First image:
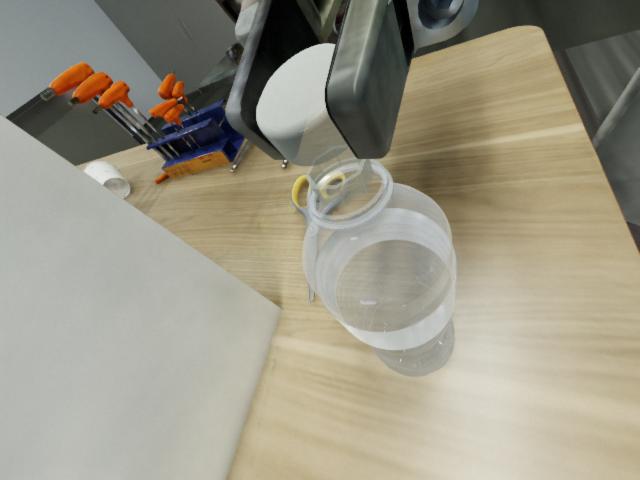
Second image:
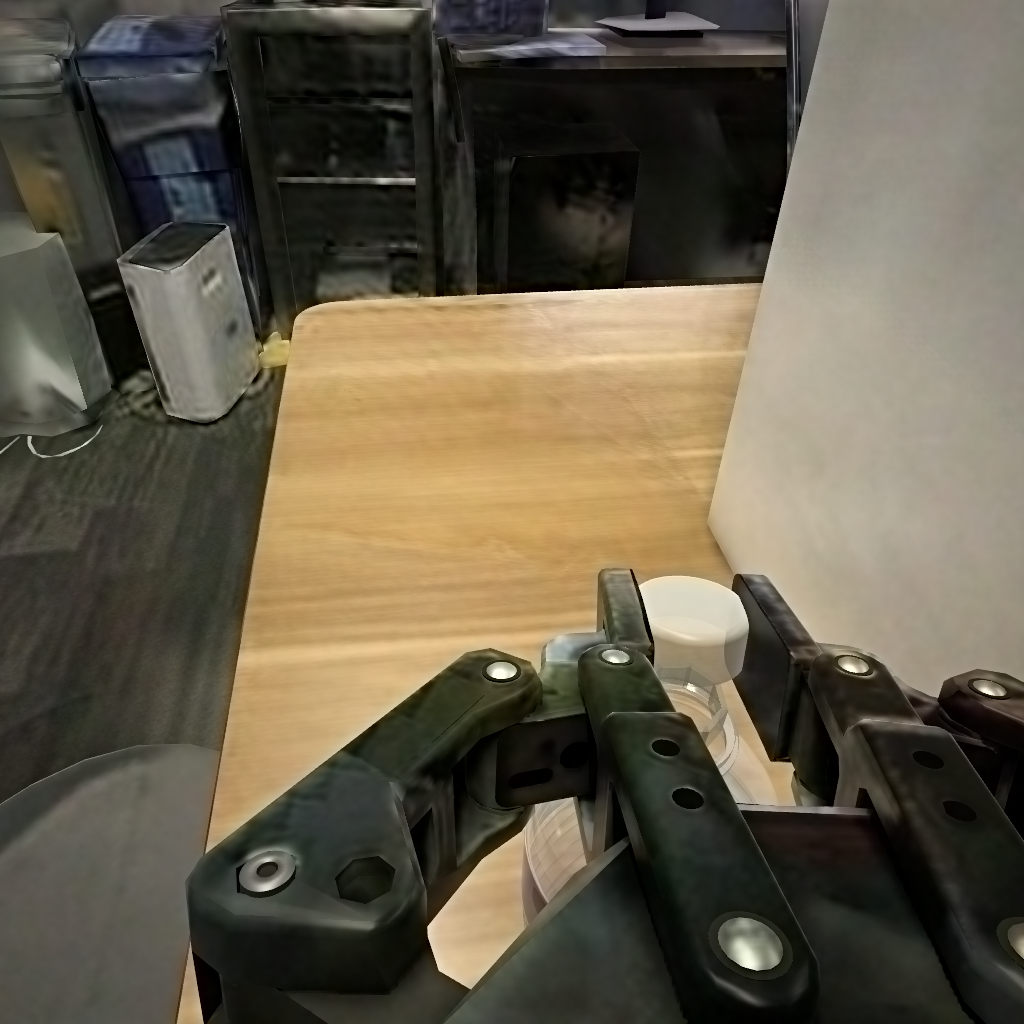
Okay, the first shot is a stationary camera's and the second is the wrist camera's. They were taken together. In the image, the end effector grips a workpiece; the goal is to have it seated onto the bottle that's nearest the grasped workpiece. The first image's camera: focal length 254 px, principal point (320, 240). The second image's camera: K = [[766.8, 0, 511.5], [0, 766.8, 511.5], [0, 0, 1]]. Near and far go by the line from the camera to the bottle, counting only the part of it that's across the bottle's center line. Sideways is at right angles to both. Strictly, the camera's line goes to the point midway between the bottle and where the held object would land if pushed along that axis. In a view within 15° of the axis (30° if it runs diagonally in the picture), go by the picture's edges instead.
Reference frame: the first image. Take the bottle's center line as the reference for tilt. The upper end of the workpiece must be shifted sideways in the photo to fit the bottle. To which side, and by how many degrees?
Right, 8°

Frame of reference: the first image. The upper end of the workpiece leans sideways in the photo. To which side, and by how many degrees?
Left, 8°
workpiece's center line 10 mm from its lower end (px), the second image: (688, 609)
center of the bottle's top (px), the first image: (335, 165)

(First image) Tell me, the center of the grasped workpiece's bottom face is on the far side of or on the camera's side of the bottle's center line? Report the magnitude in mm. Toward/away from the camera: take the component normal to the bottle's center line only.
camera's side, 1.9 mm

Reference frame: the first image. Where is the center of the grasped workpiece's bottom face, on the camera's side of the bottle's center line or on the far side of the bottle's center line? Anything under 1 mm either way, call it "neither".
camera's side
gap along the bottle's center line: 14.6 mm
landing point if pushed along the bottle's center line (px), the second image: (672, 692)

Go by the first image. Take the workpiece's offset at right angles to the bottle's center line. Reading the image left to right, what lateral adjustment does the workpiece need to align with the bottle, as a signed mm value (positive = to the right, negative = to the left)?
-1.2 mm

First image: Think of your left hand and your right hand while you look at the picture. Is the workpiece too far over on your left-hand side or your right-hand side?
It's too far over on the right-hand side.
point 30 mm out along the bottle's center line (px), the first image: (287, 59)
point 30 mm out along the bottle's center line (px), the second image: (706, 600)
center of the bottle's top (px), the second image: (682, 695)
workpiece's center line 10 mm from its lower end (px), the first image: (301, 91)
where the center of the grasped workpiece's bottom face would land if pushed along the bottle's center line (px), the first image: (340, 167)

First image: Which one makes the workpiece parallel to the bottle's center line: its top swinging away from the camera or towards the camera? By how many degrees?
away, 11°

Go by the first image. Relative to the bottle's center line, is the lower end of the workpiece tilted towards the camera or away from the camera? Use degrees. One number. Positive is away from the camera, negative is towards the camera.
11
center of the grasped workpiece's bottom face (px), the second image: (683, 649)
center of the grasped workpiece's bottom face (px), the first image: (321, 123)

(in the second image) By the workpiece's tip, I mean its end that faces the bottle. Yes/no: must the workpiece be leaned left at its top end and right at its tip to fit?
no

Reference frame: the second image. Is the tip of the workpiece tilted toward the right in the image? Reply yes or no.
yes

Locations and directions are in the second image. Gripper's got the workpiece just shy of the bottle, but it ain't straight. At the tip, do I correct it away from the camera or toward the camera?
Away

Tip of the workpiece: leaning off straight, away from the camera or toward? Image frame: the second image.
Toward
